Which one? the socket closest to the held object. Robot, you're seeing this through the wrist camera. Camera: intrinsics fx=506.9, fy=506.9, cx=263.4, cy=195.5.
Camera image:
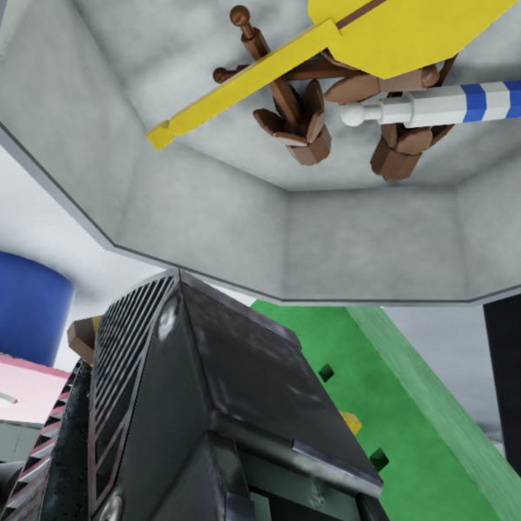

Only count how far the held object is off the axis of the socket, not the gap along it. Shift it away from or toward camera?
Toward
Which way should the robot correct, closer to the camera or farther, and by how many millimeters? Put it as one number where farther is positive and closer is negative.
-2 mm
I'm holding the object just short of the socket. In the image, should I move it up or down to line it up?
down
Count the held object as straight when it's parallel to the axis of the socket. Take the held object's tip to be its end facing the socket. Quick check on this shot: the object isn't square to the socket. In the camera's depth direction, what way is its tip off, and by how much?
Toward the camera, 7°
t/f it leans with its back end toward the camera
false
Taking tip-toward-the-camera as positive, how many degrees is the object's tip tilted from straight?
7 degrees
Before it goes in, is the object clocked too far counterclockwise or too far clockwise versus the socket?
counterclockwise
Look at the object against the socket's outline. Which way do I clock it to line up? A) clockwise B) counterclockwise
A
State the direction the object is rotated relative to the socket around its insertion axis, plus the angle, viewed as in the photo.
counterclockwise, 8°
